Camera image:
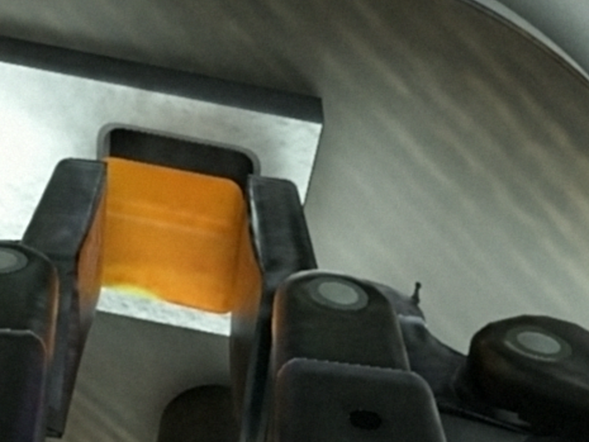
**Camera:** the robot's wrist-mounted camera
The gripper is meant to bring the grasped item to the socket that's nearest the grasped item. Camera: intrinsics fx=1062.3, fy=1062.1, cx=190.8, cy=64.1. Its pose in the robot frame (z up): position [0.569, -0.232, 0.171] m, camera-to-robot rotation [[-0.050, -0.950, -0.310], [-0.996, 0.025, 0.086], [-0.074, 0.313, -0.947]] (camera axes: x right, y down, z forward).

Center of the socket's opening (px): (176, 193)
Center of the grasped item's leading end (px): (169, 210)
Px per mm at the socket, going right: 6.8
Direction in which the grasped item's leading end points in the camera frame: [0.12, -0.45, 0.89]
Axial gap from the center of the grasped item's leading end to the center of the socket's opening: 4.7 mm
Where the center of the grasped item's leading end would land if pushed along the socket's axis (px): (172, 195)
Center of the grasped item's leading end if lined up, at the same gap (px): (173, 207)
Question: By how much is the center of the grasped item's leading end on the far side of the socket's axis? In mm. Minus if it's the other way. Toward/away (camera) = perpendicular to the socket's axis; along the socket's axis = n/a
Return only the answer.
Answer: +0.5
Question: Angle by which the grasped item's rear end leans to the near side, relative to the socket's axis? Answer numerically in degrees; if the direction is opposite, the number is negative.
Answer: -8.7
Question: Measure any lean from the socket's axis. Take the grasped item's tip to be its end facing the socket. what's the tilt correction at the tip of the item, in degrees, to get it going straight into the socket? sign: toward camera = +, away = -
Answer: -8.7°
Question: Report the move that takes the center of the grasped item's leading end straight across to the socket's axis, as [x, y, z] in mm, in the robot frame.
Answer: [0.4, -0.6, 0.0]
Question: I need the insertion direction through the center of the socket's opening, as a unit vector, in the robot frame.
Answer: [0.00, 0.00, -1.00]
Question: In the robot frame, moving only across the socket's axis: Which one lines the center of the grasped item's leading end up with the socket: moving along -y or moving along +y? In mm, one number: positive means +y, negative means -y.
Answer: -0.6
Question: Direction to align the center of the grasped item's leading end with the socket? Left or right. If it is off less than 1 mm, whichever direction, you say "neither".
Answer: neither
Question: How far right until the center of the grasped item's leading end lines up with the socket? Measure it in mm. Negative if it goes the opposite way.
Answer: +0.5
